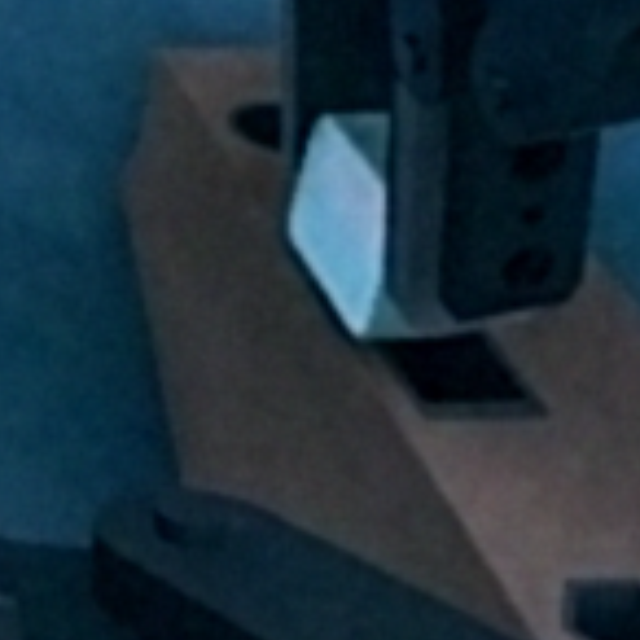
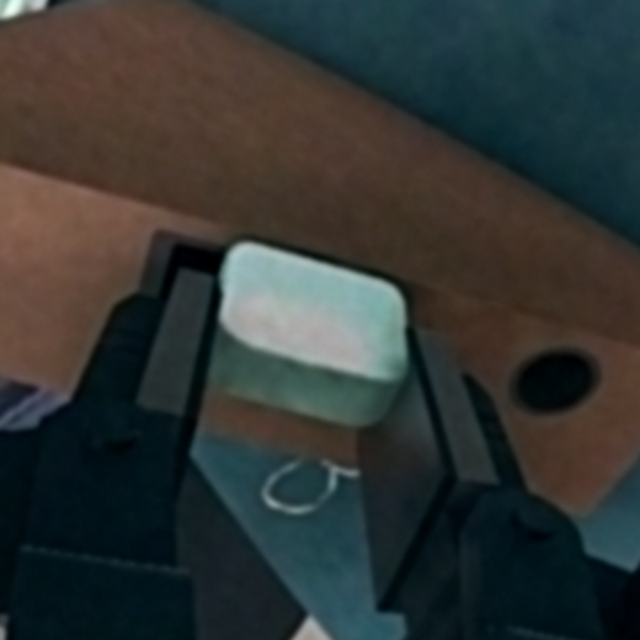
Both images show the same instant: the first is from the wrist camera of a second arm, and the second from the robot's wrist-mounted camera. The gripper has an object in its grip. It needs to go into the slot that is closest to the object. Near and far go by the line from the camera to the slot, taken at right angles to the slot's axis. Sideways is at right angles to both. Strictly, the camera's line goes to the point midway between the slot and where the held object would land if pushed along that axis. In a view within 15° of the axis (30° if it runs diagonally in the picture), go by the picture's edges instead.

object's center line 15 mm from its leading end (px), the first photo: [378, 194]
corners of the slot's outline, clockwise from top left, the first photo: [330, 264], [425, 262], [529, 400], [423, 403]
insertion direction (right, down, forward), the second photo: [0.05, -0.59, 0.81]
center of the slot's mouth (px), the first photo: [424, 328]
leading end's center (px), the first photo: [355, 283]
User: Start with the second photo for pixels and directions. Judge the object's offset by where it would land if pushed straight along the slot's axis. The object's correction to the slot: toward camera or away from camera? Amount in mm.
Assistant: Away from camera, 6 mm.
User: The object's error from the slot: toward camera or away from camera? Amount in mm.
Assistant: Toward camera, 6 mm.
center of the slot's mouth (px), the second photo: [259, 302]
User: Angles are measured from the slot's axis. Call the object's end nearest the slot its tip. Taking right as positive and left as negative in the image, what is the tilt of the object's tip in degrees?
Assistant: 2°
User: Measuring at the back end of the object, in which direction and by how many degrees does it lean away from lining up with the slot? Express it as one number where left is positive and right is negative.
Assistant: +2°
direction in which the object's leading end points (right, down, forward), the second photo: [0.07, -0.57, 0.82]
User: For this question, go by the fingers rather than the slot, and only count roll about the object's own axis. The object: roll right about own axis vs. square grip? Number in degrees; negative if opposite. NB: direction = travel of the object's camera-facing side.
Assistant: 1
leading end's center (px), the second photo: [309, 287]
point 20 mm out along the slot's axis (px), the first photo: [458, 205]
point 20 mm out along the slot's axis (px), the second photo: [249, 390]
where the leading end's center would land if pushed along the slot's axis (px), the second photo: [309, 273]
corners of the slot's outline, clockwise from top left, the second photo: [174, 240], [367, 295], [336, 358], [155, 309]
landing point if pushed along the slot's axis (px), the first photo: [350, 304]
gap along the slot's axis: 4 mm
